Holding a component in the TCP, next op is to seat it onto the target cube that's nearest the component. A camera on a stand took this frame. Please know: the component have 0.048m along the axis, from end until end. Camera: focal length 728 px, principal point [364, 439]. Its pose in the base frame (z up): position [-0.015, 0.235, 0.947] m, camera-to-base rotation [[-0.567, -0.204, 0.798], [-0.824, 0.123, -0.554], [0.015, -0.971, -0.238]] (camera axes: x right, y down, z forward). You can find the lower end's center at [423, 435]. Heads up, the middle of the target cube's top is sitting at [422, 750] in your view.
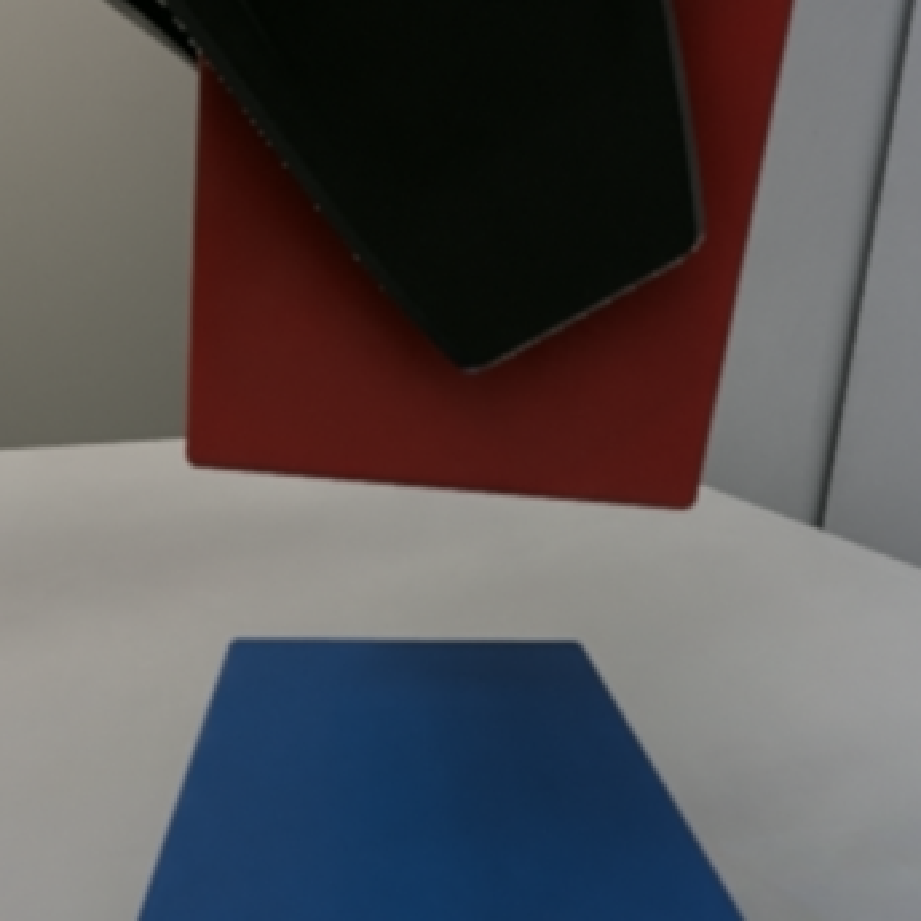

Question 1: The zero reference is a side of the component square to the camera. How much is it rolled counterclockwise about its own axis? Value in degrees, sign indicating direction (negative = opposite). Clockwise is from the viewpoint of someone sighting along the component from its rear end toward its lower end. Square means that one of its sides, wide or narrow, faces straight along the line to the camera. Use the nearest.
5

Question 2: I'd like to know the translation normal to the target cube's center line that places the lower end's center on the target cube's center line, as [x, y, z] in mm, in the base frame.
[-15.5, 11.5, 0.0]

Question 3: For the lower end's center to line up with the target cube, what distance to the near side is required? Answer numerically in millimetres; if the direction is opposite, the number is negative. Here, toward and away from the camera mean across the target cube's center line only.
19.3

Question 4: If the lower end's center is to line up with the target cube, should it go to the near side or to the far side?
near side

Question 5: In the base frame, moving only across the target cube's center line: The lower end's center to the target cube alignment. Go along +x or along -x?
-x

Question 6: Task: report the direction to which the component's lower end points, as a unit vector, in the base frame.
[0.02, 0.07, -1.00]

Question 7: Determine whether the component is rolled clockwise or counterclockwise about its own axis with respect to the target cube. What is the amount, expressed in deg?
clockwise, 1°

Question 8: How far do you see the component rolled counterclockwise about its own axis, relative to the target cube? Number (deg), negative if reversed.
-1

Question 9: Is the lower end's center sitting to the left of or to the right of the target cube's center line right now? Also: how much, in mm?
left, 1.2 mm

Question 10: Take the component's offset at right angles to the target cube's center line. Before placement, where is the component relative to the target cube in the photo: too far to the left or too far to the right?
It's too far to the left.

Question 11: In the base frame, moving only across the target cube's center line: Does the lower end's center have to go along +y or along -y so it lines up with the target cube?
+y

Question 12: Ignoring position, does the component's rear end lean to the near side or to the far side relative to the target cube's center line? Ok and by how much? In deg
far side, 2°

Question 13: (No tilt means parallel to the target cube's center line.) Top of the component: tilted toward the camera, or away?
Away

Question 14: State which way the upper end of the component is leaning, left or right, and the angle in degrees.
Right, 4 degrees
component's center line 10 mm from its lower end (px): [432, 352]
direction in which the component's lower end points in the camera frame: [-0.09, 0.97, 0.22]
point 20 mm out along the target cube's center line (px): [428, 573]
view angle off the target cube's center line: 53°

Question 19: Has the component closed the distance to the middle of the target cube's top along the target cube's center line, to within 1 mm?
no
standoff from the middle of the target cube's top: 29.2 mm
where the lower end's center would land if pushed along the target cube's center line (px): [415, 653]
